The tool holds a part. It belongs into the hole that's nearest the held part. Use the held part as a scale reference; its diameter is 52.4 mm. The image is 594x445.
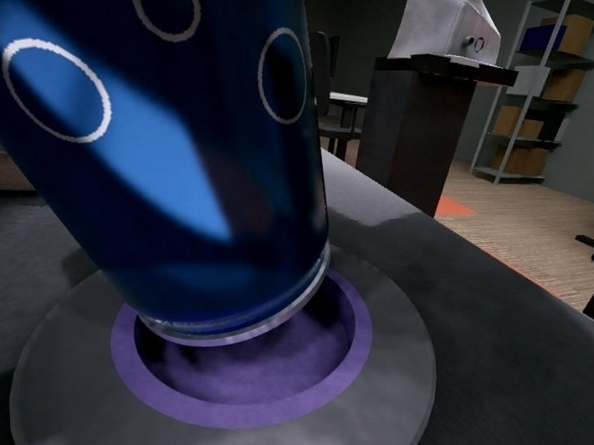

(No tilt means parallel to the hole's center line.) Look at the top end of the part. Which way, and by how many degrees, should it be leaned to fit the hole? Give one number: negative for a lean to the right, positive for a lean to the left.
-16°
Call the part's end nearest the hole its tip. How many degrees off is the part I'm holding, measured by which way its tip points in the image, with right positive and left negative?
16°
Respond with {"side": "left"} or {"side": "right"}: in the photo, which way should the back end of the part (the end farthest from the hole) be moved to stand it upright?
{"side": "right"}
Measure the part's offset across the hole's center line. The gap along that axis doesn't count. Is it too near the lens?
No
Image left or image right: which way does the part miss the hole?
Image left
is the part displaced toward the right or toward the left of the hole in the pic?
toward the left
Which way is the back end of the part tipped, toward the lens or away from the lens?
Toward the lens
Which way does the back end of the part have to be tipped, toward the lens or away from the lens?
Away from the lens
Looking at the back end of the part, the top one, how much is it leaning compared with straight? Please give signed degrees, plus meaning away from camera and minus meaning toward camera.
-11°
